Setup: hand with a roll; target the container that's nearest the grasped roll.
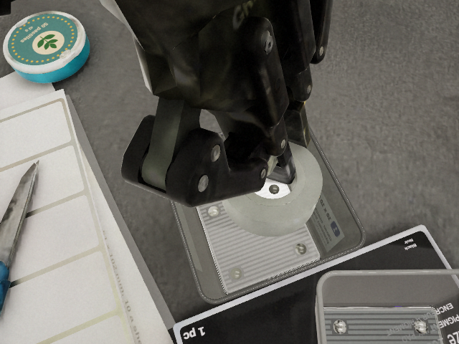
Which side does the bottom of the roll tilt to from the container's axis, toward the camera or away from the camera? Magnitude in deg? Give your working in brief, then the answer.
If it were straight, the roll would be seen about 21° from end-on
It's seen about 28° from end-on
Its tail end leans 28 - 21 = 7° away from the camera, so its bottom points toward the camera
=> 7 degrees toward
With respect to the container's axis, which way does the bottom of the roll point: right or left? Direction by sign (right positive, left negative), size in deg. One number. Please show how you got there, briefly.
Bottom at [268, 192]
10 mm back along its center line: [269, 183]
If it were straight, that would be at [268, 185]
The difference has a component of 0.8 px right
At about 1.84 px/mm, that's 0.8 / 1.84 = 0.4 mm
Its tail end leans asin(0.4 / 10) = 2° that way, so its bottom points left
=> -2
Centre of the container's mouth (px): [256, 195]
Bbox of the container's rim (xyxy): [158, 107, 367, 304]
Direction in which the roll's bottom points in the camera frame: [0.01, 0.52, 0.86]
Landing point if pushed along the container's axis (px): [267, 198]
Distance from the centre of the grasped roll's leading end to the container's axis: 7.1 mm
